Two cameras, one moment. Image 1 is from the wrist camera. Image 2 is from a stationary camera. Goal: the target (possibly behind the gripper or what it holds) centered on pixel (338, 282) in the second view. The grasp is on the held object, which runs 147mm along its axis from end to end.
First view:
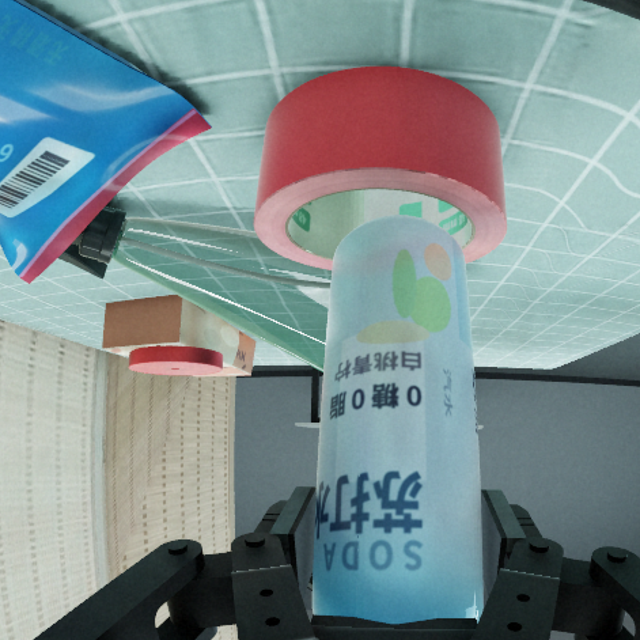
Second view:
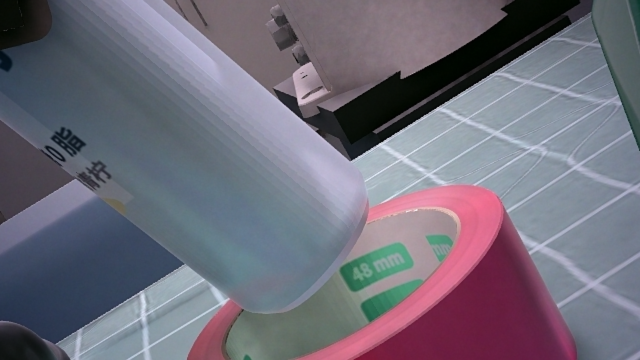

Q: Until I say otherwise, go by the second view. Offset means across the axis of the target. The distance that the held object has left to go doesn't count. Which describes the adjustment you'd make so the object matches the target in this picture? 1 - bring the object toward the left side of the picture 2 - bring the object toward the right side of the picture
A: 2
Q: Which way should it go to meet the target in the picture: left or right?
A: Right
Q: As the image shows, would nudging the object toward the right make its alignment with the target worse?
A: No
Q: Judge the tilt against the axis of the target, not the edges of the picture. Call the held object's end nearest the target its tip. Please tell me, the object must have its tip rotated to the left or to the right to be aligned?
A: To the left.
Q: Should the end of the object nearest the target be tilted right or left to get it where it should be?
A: left
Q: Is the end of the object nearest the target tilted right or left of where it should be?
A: right
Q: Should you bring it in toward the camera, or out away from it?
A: In toward the camera
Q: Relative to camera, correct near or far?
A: Near
